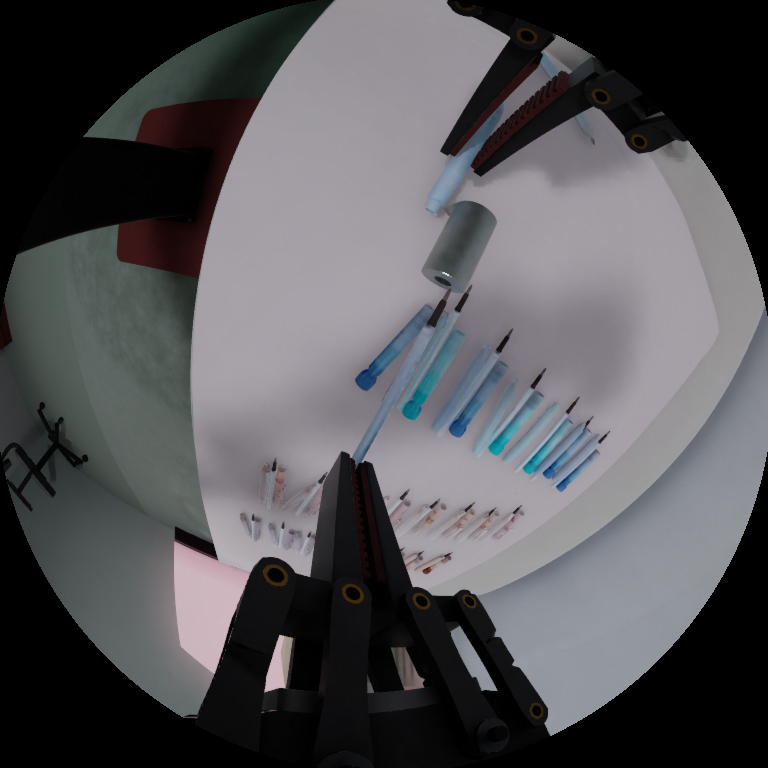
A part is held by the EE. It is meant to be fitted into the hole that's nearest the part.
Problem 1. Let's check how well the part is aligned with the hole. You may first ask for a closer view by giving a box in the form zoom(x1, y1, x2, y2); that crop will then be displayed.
zoom(400, 250, 500, 350)
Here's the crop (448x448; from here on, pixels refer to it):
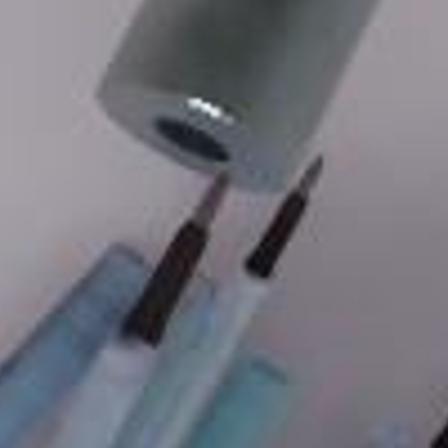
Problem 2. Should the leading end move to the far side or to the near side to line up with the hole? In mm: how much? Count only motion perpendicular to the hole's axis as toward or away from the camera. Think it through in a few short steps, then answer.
Leading end at [227, 172], hole at [191, 140]
Gap along the axis ≈ 1.7 mm
Pushed straight in, it lands at [234, 158]
Its miss has a component of 2.6 px to the near side
Scale that way ≈ 2.66 px/mm
Offset = 2.6 / 2.66 = 1.0 mm
=> Far side, 1.0 mm
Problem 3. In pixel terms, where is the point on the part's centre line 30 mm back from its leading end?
[95, 417]
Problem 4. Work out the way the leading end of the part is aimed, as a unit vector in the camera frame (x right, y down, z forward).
[0.47, -0.87, -0.13]
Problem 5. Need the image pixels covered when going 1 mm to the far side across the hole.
2.6
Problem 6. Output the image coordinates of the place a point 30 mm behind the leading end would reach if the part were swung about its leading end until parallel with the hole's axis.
[101, 420]
